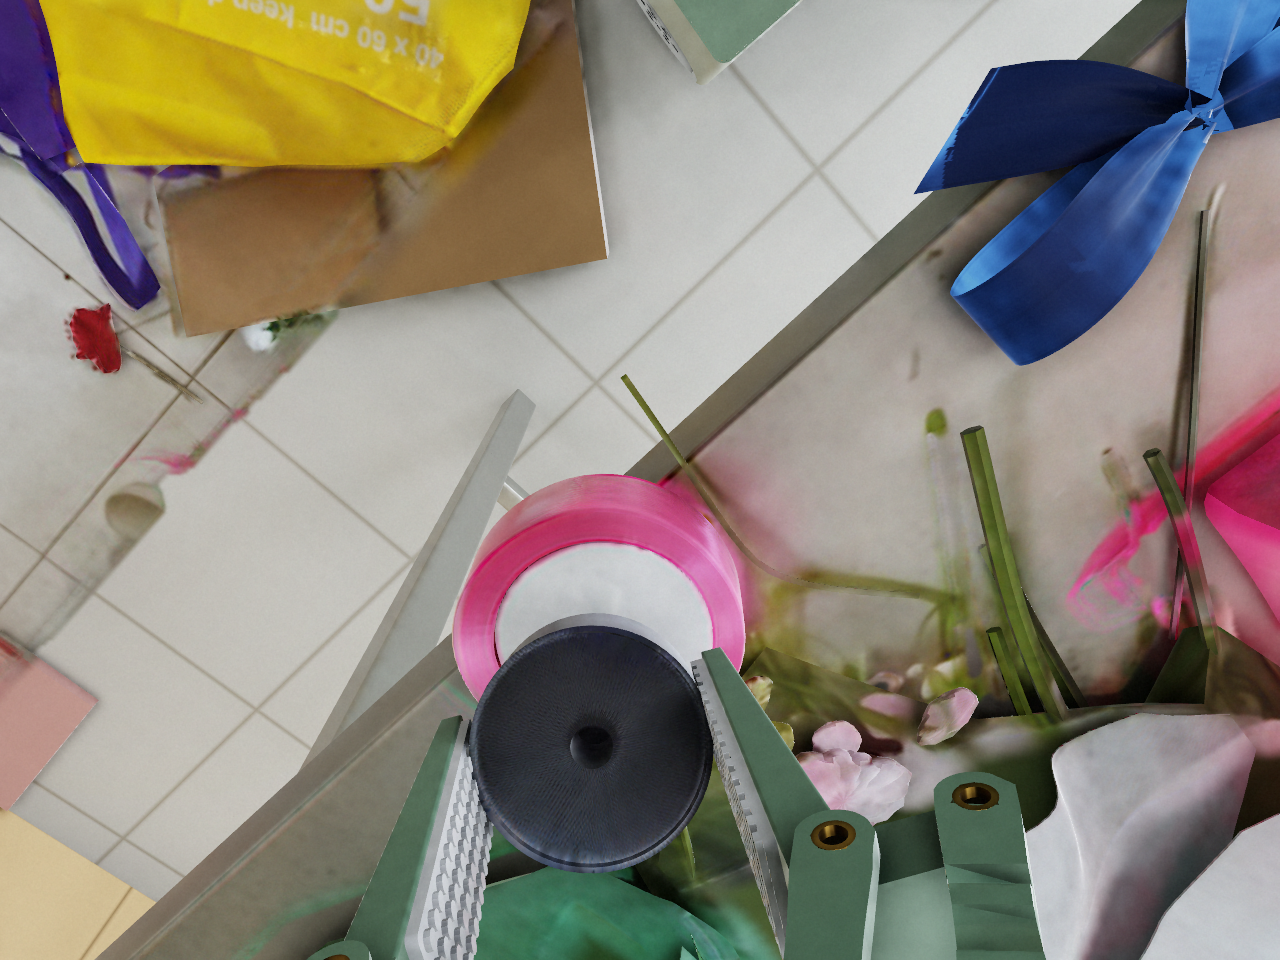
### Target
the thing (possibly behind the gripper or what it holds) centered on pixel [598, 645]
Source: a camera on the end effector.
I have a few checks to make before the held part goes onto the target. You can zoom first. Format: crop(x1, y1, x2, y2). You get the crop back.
crop(380, 450, 890, 960)
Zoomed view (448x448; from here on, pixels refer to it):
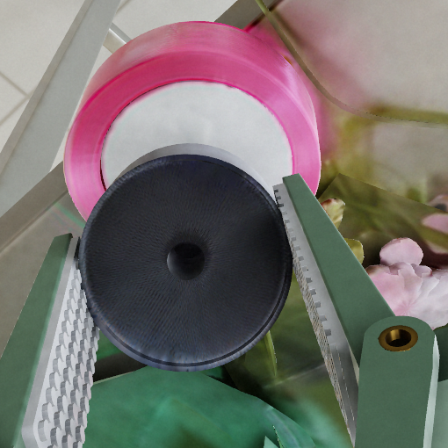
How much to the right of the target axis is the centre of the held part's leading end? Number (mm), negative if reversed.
+1
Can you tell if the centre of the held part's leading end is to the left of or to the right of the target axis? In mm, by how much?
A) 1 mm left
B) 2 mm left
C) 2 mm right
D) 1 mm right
D
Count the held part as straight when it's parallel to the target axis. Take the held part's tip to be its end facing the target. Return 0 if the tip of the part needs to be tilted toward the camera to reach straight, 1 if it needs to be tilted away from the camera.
0
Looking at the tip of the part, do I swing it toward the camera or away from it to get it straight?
Toward
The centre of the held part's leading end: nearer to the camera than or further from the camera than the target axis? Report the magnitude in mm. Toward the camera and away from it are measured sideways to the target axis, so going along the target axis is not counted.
0 mm
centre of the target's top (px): [191, 171]
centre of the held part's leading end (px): [189, 238]
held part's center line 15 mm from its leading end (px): [187, 253]
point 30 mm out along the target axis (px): [185, 233]
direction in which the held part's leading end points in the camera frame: [-0.02, 0.05, 1.00]
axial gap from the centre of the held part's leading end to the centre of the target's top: 31 mm
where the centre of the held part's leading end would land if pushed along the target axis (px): [194, 172]
